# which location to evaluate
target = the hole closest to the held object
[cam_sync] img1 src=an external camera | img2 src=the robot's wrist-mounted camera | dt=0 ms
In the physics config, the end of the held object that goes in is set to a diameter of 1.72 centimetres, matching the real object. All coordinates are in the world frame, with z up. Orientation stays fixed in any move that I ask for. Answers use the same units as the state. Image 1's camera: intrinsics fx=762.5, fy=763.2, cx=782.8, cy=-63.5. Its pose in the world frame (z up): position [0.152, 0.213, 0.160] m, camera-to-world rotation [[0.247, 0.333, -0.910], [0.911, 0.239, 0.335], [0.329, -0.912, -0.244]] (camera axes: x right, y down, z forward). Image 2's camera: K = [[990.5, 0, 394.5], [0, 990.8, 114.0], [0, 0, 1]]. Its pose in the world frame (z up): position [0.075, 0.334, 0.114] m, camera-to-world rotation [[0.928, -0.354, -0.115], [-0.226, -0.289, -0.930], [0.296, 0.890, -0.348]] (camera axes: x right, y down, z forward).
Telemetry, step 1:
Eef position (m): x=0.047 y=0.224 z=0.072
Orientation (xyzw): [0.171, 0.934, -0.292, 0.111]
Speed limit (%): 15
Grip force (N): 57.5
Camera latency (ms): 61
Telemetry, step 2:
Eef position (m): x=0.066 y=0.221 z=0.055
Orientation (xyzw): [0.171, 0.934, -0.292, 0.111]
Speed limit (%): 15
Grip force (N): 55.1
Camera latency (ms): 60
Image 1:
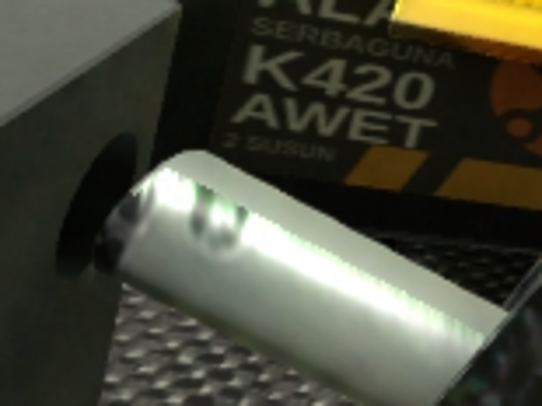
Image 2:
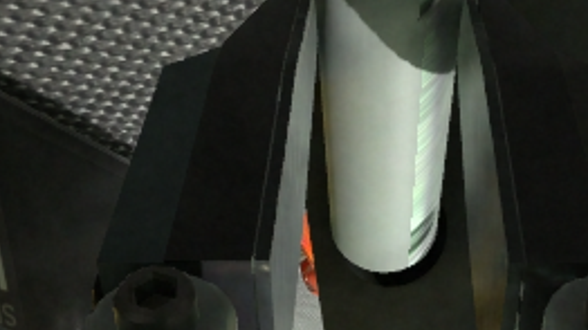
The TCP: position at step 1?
x=0.047 y=0.224 z=0.072
